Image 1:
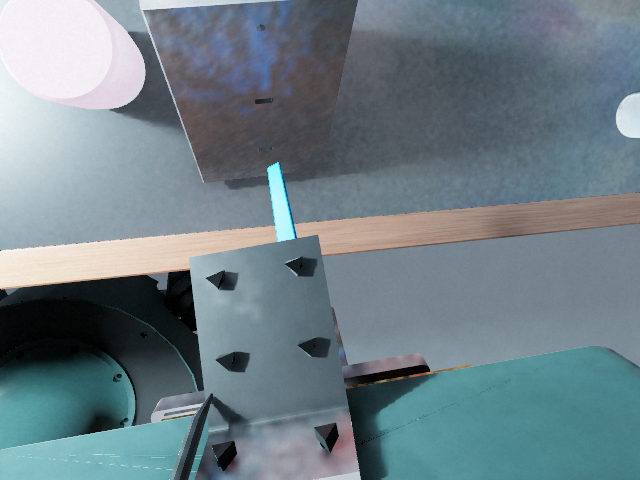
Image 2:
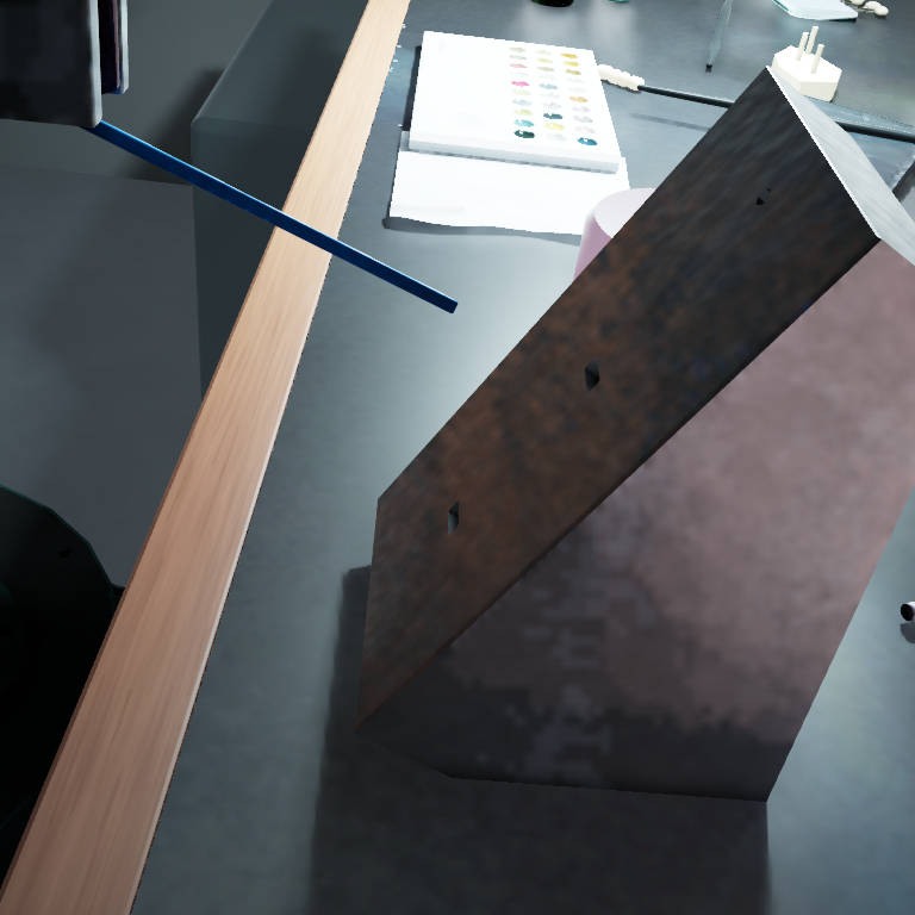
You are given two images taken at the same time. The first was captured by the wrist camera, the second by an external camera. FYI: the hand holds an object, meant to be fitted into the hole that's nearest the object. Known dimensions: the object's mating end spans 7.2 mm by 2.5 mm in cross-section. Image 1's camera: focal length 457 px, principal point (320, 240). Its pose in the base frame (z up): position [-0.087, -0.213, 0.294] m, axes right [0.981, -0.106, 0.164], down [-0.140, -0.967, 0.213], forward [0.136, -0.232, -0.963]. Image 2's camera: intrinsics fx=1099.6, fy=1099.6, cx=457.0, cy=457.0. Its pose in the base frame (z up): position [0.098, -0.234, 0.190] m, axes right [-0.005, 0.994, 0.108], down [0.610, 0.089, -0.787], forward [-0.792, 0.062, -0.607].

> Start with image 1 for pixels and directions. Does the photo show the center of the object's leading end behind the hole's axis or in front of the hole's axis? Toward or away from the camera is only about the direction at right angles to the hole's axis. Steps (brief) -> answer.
Image 1: leading end at (273, 164), hole at (264, 101)
Image 2: leading end at (452, 306), hole at (591, 374)
Let g be the gap along the axis, d the offset away from image 1's camera, and s the offset to the right in image 1
s ≈ -0.2 mm
In image 1 it looks 26.7 mm out along the axis: 0.83 g + 0.56 d = 26.7
In image 2 it looks 3.4 mm across the axis (down is positive): 0.94 d + 0.35 s = 3.4
Solving: g = 29.7 mm, d = 3.7 mm
=> behind

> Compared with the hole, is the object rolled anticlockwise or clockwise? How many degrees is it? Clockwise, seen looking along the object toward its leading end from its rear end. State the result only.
anticlockwise, 26°

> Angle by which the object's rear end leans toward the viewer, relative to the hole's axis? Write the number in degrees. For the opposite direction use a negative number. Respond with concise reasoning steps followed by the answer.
If it were straight, the object would be seen about 64° from end-on
It's seen about 69° from end-on
Its rear end leans 69 - 64 = 5° away from the viewer, so its leading end points toward the viewer
=> -5
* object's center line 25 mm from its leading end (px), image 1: (283, 219)
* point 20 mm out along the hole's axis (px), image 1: (270, 140)
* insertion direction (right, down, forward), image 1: [-0.17, -0.94, 0.28]
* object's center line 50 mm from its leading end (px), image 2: (191, 174)
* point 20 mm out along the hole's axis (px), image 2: (507, 319)
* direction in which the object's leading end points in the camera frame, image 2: [0.86, 0.39, 0.32]
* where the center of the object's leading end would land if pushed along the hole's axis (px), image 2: (579, 387)
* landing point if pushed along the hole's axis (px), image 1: (264, 105)

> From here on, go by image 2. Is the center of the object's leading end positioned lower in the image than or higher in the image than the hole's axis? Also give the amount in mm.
lower, 3.4 mm

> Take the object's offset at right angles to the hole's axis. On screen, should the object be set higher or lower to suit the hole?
higher
